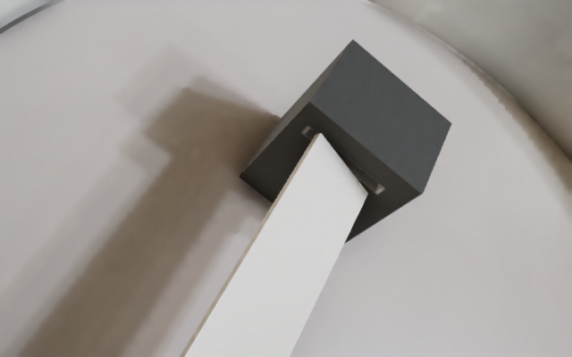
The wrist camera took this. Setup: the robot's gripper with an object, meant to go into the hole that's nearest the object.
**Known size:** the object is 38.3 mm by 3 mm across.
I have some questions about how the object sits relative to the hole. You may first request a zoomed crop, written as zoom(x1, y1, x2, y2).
zoom(100, 7, 450, 357)
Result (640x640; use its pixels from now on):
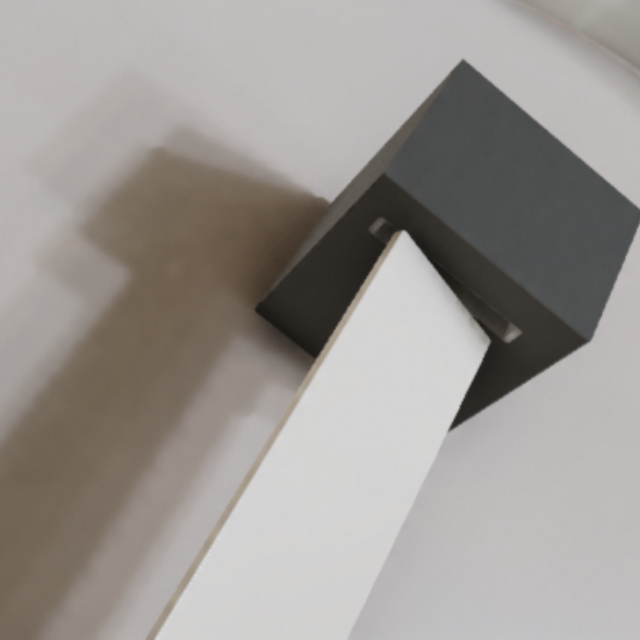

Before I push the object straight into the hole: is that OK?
No. Turn the object 19° counterclockwise, as seen from its rear end. Then guide it straight in.

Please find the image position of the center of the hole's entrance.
(445, 281)

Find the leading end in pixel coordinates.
(445, 286)

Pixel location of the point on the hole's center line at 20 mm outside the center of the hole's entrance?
(414, 336)

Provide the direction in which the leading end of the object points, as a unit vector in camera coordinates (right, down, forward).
[0.42, -0.68, 0.61]

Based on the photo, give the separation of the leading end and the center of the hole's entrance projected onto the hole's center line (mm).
0.9

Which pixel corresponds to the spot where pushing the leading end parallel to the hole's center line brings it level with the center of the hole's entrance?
(446, 284)

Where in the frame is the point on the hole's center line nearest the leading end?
(443, 283)
